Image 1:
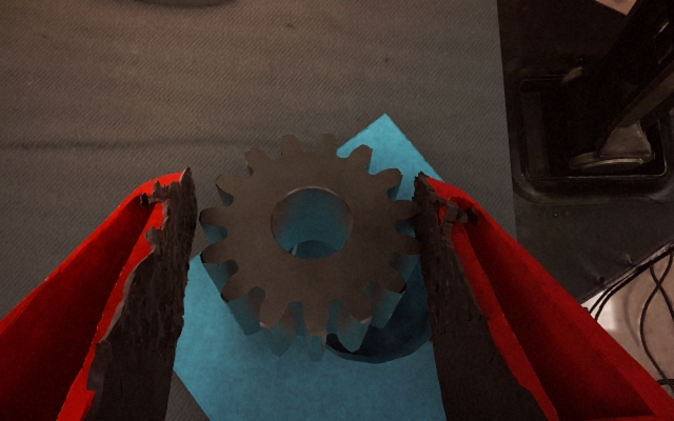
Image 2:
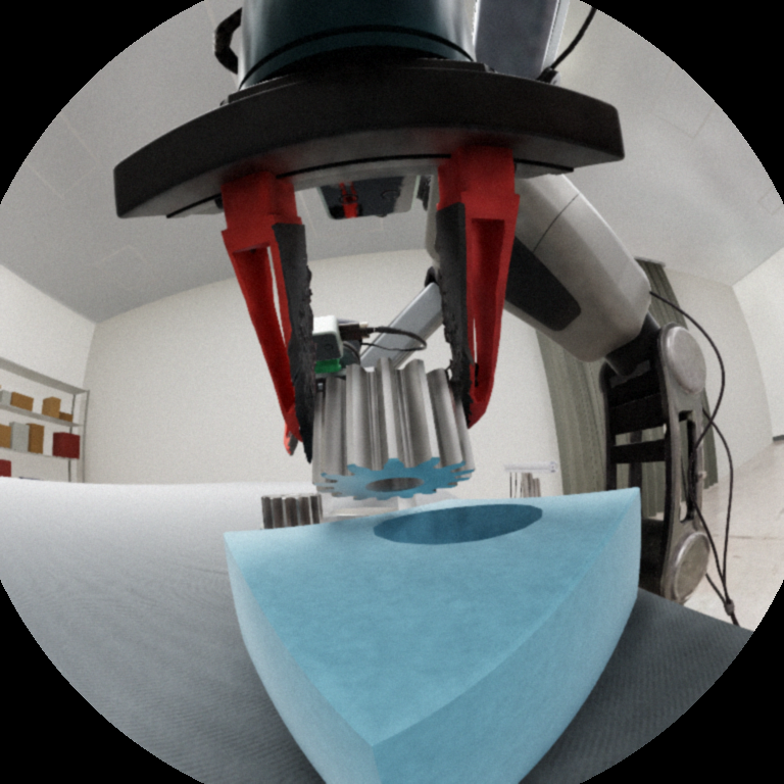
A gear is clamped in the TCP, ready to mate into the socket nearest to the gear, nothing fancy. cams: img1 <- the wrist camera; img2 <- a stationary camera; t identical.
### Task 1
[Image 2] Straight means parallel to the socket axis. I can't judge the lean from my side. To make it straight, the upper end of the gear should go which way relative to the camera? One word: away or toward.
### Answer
toward
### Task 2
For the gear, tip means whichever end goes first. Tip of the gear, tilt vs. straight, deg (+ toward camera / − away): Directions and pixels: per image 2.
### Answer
17°
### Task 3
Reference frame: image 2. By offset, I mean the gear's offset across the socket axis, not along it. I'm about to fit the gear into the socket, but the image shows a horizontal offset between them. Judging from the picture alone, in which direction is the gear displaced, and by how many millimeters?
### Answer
Left, 15.6 mm.
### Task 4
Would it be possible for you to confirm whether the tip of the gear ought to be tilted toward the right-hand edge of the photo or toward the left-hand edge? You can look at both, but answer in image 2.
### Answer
It ought to be tilted toward the left-hand edge.
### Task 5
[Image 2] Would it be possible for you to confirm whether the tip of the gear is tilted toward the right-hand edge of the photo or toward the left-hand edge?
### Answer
It is tilted toward the right-hand edge.
